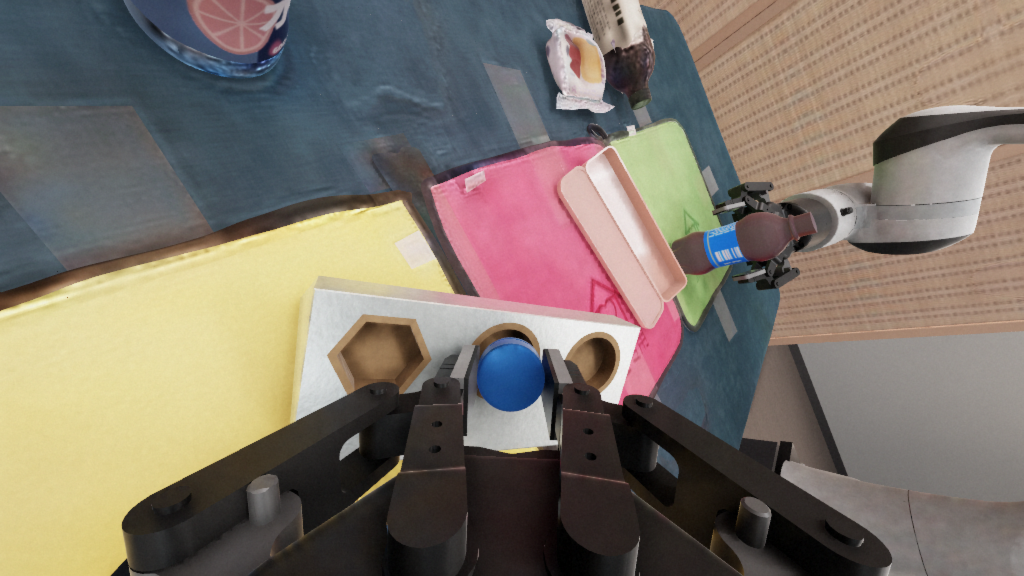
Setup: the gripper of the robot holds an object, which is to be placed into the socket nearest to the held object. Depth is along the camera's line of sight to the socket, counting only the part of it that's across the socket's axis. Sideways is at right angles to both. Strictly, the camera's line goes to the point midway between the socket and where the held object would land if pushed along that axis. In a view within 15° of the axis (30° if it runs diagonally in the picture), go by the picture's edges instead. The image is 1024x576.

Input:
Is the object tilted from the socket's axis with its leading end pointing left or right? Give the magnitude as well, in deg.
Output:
9° right

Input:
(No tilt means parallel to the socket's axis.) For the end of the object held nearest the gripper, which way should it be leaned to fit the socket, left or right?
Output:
right

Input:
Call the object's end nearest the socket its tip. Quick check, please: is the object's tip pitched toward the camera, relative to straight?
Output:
No

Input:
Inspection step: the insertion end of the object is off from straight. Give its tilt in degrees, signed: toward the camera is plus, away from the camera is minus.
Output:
-27°

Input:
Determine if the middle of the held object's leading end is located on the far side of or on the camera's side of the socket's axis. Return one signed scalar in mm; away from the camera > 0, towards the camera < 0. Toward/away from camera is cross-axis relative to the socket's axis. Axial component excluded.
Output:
-1

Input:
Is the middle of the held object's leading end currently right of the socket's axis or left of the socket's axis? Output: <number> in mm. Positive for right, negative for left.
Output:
0

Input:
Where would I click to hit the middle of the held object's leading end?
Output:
(510, 368)

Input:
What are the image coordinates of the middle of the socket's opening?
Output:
(504, 362)

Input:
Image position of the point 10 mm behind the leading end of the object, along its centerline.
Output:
(510, 374)

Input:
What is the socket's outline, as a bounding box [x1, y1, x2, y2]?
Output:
[471, 329, 534, 394]

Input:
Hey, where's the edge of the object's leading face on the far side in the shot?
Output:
(530, 393)

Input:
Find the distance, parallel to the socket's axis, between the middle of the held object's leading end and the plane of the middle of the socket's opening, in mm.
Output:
8 mm
